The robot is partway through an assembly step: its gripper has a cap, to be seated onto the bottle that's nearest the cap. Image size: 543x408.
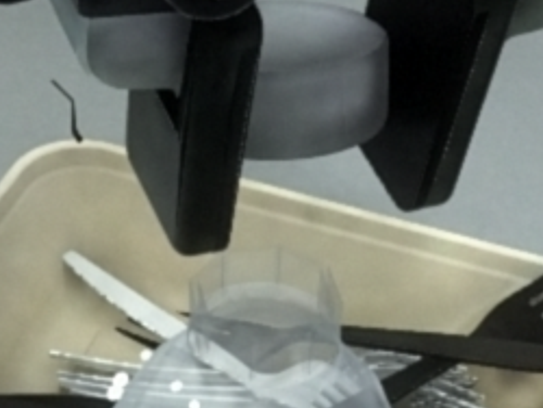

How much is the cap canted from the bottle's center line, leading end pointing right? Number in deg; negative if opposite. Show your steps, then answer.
Leading end at (278, 120)
10 mm back along its center line: (275, 46)
If it were straight, that would be at (283, 54)
The difference has a component of 8.5 px left
At about 7.71 px/mm, that's 8.5 / 7.71 = 1.1 mm
Its back end leans asin(1.1 / 10) = 6° that way, so its leading end points right
Answer: 6

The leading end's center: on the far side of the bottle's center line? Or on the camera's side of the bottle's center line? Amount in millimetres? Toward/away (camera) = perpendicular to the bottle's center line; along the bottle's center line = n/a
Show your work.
Leading end at (278, 120), bottle at (268, 291)
Gap along the axis ≈ 32.8 mm
Pushed straight on, it lands at (265, 302)
Its miss has a component of 11.1 px towards the camera
Scale that way ≈ 4.28 px/mm
Offset = 11.1 / 4.28 = 2.6 mm
Answer: Camera's side, 2.6 mm

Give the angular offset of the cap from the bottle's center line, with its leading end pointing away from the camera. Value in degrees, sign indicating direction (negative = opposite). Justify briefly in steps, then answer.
If it were straight, the cap would be seen about 56° from end-on
It's seen about 69° from end-on
Its back end leans 69 - 56 = 13° away from the camera, so its leading end points towards the camera
Answer: -13
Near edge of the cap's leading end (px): (272, 164)
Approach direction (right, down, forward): [-0.11, 0.65, 0.76]
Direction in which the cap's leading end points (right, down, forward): [0.00, 0.80, 0.60]
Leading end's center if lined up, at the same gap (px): (281, 109)
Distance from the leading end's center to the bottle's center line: 2.6 mm
